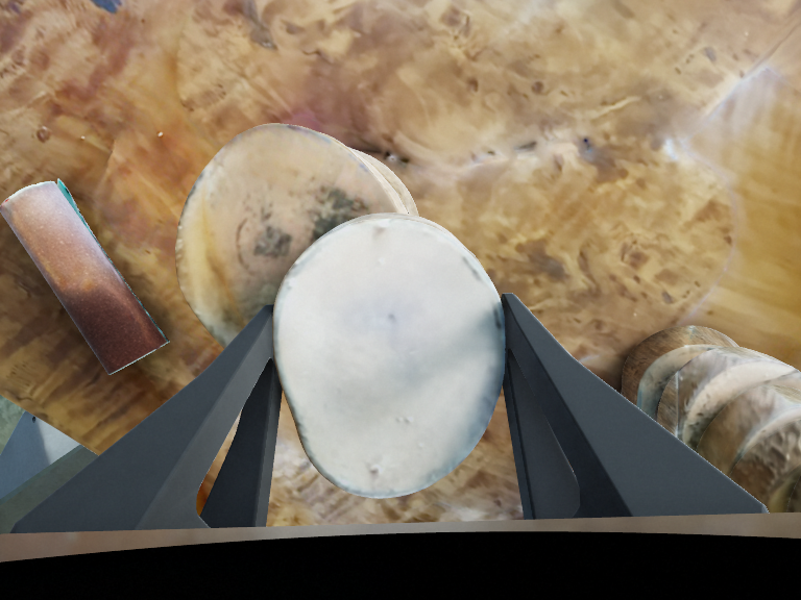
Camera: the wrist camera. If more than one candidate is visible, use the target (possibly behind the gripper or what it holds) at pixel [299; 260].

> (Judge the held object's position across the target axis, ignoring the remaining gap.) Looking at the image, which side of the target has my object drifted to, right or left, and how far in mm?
Right, 26.1 mm
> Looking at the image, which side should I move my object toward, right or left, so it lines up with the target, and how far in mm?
Left, 26.1 mm
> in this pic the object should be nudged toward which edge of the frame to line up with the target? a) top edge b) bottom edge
a
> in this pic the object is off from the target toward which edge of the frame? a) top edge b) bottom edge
b
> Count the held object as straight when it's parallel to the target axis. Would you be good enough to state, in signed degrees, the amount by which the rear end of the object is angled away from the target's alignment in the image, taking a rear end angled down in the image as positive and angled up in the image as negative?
-3°
